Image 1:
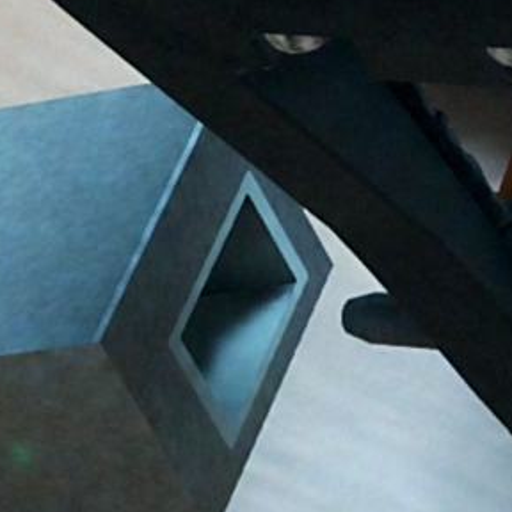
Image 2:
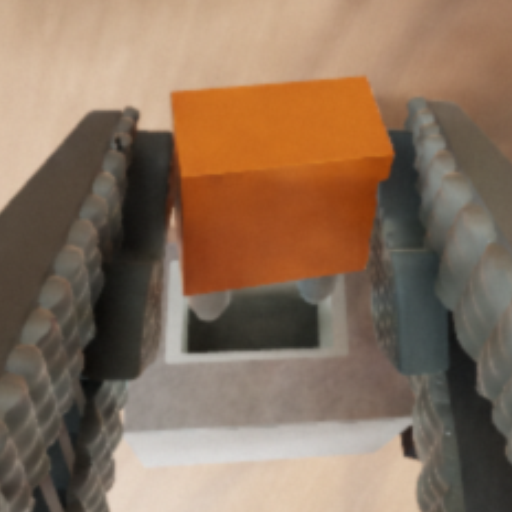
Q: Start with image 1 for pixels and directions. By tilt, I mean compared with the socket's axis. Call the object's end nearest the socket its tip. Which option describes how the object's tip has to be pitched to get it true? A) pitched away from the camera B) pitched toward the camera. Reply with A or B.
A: A

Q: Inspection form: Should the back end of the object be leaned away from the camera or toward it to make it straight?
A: The back end should be leaned 8° toward the camera.

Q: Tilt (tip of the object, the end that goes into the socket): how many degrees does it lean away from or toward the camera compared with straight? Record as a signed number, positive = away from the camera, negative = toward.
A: -8°

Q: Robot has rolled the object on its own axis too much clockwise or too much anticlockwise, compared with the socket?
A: anticlockwise

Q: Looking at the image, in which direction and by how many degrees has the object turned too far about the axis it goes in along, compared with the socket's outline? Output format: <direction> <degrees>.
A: counterclockwise 8

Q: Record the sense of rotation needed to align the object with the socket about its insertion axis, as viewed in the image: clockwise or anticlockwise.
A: clockwise

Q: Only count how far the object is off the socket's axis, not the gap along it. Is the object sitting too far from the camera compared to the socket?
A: No

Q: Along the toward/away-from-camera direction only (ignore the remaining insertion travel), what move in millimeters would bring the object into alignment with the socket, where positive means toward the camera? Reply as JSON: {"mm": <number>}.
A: {"mm": -2.2}

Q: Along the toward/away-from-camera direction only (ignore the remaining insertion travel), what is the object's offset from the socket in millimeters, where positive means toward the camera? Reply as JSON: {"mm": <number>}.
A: {"mm": 2.2}

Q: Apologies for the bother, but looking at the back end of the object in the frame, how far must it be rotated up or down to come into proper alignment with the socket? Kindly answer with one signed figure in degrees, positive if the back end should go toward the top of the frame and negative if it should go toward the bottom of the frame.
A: +12°

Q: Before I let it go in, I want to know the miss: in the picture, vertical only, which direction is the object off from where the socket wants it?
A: Up
